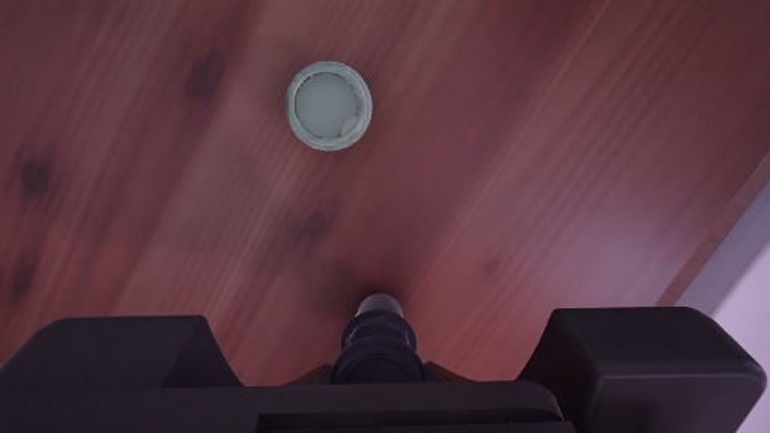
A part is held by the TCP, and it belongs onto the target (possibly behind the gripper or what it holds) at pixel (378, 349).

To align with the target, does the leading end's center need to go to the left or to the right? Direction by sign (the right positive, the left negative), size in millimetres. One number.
0

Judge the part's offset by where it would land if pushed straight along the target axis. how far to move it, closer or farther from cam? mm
farther, 7 mm

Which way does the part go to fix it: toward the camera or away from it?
Away from the camera, 7 mm.
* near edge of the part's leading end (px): (380, 335)
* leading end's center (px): (378, 380)
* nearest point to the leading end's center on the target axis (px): (376, 397)
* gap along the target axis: 35 mm
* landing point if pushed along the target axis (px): (379, 335)
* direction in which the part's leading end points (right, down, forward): [-0.03, -0.19, 0.98]
